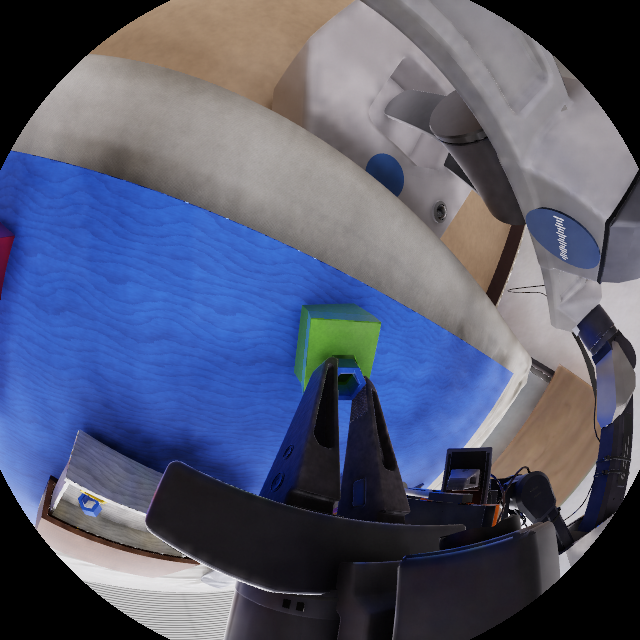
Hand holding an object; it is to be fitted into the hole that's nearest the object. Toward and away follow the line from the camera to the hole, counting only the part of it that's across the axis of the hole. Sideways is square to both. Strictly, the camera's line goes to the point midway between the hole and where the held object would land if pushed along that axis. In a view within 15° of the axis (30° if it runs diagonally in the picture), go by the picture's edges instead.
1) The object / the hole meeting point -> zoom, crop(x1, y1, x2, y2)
crop(290, 330, 390, 430)
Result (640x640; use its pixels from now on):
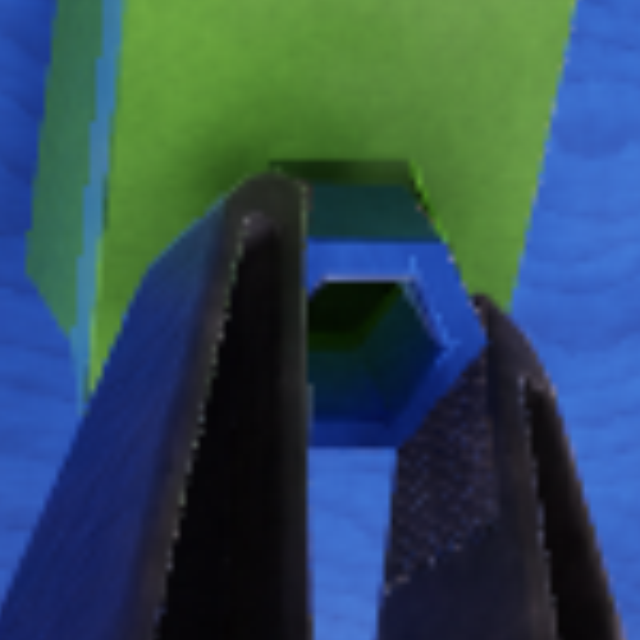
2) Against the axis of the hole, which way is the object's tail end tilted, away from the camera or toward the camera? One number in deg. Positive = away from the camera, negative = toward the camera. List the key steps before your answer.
If it were straight, the object would be seen about 33° from end-on
It's seen about 30° from end-on
Its tail end leans 33 - 30 = 3° toward the camera, so its leading end points away from the camera
Answer: -3
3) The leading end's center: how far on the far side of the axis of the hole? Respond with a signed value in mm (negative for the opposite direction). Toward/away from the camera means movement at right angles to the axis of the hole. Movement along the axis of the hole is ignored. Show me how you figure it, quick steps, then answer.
Leading end at [326, 285], hole at [327, 270]
Gap along the axis ≈ 2.1 mm
Pushed straight in, it lands at [321, 273]
Its miss has a component of 0.8 px away from the camera
Scale that way ≈ 9.3 px/mm
Offset = 0.8 / 9.3 = 0.1 mm
Answer: 0.1
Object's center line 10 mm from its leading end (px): [353, 338]
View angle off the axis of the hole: 33°
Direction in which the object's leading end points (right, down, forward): [-0.15, -0.24, 0.96]
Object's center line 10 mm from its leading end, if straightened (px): [351, 346]
